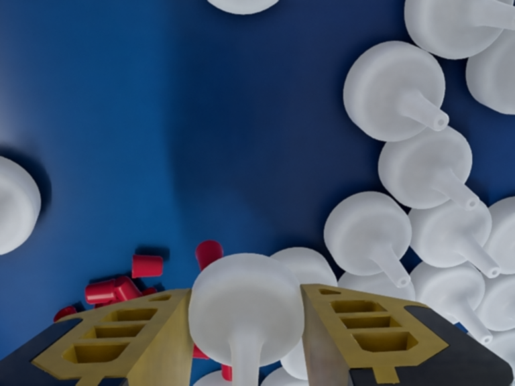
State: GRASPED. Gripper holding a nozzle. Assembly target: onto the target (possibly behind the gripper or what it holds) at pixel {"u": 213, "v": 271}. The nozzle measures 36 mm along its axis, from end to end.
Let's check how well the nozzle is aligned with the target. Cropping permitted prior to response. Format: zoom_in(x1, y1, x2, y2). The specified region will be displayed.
zoom_in(190, 226, 350, 386)
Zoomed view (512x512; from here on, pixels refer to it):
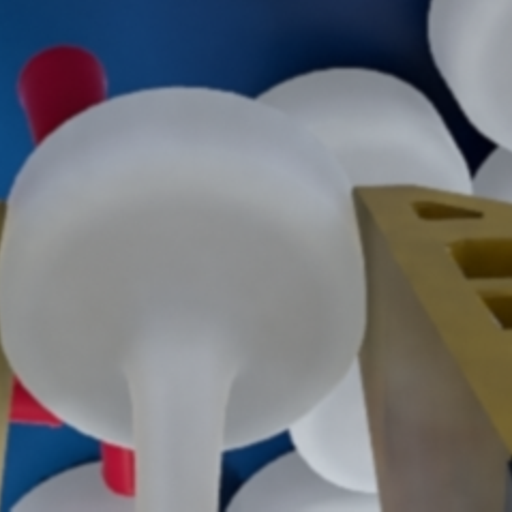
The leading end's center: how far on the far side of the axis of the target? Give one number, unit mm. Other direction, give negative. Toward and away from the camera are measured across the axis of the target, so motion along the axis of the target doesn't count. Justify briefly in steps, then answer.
Leading end at (182, 236), target at (75, 146)
Gap along the axis ≈ 6.1 mm
Pushed straight on, it lands at (170, 194)
Its miss has a component of 71.6 px farther from the camera
Scale that way ≈ 8.7 px/mm
Offset = 71.6 / 8.7 = 8.2 mm
=> +8.2
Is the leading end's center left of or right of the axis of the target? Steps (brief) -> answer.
Leading end at (182, 236), target at (75, 146)
Gap along the axis ≈ 6.1 mm
Pushed straight on, it lands at (170, 194)
Its miss has a component of 80.3 px right
Scale that way ≈ 10.92 px/mm
Offset = 80.3 / 10.92 = 7.4 mm
=> Right
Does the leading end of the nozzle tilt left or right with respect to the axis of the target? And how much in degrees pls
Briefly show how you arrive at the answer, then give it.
Leading end at (182, 236)
30 mm back along its center line: (177, 493)
If it were straight, that would be at (257, 493)
The difference has a component of 77.9 px left
At about 13.63 px/mm, that's 77.9 / 13.63 = 5.7 mm
Its back end leans asin(5.7 / 30) = 11° that way, so its leading end points right
=> 11° right
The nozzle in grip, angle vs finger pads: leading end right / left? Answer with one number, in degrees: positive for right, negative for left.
+1
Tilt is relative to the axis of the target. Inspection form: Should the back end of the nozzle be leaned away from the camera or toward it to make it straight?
The back end should be leaned 3° away from the camera.
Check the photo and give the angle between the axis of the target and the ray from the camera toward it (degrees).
36
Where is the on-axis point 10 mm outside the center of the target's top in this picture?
(90, 215)
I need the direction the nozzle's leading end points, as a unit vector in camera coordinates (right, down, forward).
[0.00, -0.44, 0.90]
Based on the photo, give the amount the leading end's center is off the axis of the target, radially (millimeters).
11.0
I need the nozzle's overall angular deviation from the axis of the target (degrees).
12
